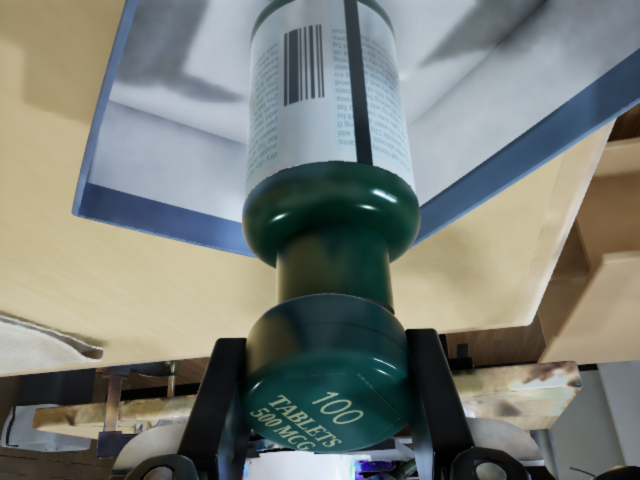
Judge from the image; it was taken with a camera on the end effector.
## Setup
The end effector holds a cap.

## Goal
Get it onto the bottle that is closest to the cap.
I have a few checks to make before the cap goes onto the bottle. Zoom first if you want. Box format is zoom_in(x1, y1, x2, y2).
zoom_in(190, 190, 480, 480)
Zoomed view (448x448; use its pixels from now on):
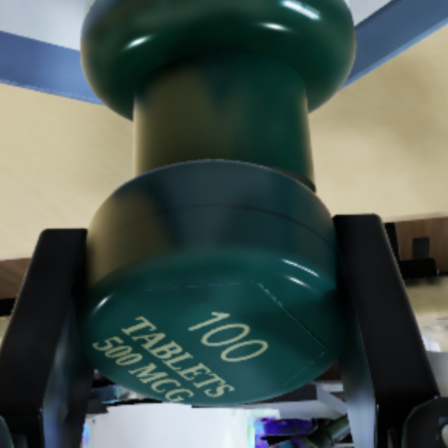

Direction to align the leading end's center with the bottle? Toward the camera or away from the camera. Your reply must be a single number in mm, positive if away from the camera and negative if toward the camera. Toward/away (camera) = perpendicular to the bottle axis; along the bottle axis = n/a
3.9

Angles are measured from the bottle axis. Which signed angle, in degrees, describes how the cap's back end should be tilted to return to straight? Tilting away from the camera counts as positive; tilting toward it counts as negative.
+22°

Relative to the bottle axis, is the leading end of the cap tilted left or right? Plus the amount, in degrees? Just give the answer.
0°

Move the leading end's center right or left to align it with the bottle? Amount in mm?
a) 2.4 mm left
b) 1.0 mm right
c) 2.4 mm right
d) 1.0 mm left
c
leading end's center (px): (211, 242)
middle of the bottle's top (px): (224, 197)
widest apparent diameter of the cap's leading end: 249 px
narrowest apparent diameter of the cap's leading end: 156 px
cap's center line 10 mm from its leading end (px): (212, 296)
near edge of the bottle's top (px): (223, 163)
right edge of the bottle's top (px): (316, 193)
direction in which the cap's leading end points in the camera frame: [-0.01, -0.64, 0.76]
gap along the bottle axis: 8.8 mm
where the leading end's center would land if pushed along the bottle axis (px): (209, 190)
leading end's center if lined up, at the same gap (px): (226, 248)
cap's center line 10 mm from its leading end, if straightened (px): (213, 306)
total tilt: 22°
